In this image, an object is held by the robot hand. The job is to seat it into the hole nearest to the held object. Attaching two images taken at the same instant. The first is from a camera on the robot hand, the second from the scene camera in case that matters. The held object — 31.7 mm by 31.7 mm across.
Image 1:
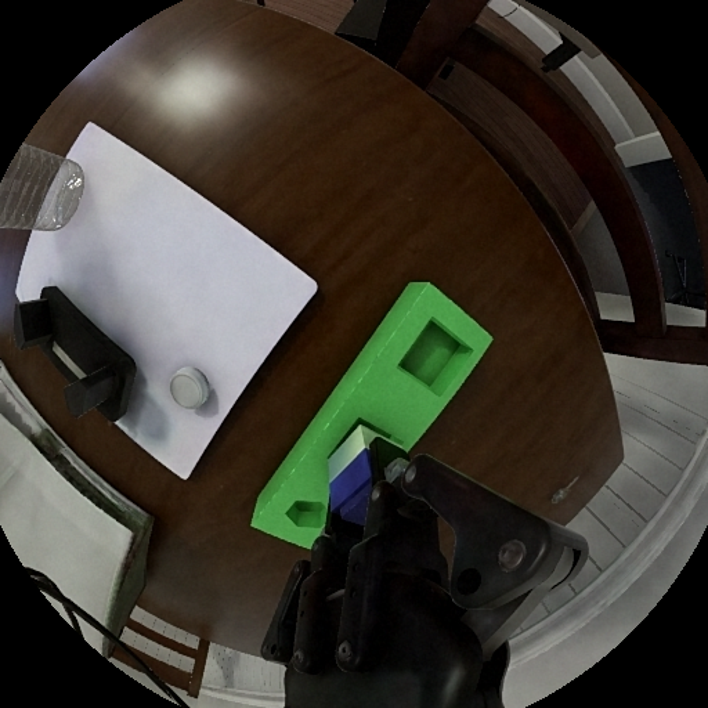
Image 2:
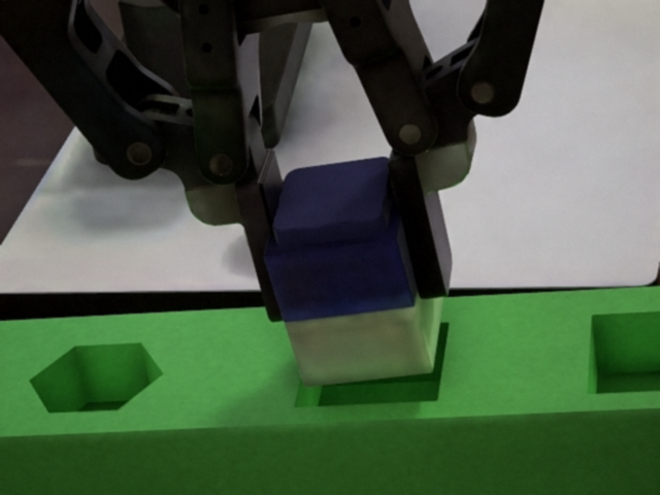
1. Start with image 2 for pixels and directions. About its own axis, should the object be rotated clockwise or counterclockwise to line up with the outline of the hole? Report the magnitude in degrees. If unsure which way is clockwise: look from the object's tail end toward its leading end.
counterclockwise, 1 degree

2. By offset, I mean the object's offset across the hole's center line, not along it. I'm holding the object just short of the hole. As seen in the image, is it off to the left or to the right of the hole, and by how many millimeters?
To the right, 1.5 mm

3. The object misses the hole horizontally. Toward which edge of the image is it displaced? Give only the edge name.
right

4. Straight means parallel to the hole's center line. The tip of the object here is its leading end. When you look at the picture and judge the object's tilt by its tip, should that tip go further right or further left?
The tip should go further left.

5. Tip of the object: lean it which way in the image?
Left
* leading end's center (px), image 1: (365, 453)
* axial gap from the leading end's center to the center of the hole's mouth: 5.4 mm
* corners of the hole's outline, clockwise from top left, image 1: (358, 416), (404, 441), (371, 479), (326, 458)
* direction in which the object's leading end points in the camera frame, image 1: [-0.10, -0.36, 0.93]
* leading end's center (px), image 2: (375, 340)
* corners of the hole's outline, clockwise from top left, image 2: (312, 329), (449, 322), (437, 400), (293, 407)
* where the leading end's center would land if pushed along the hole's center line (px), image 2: (378, 359)
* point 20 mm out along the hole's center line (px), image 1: (370, 470)
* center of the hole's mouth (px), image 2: (373, 363)
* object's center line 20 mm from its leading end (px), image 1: (370, 477)
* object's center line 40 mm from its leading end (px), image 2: (336, 205)

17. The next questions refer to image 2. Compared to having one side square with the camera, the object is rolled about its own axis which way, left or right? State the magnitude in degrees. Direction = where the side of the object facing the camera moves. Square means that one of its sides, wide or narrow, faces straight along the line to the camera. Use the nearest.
left, 16 degrees
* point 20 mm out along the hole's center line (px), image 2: (362, 294)
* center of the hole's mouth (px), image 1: (365, 450)

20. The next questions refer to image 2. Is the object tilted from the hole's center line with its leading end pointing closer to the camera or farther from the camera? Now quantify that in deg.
farther, 3 degrees

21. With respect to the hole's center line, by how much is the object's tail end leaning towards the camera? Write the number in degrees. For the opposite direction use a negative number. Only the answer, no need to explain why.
3
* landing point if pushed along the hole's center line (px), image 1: (364, 448)

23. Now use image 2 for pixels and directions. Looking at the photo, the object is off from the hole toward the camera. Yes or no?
No

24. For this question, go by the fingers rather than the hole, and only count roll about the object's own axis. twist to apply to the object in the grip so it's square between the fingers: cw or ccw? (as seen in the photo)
ccw

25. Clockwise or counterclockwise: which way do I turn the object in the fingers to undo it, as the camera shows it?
counterclockwise
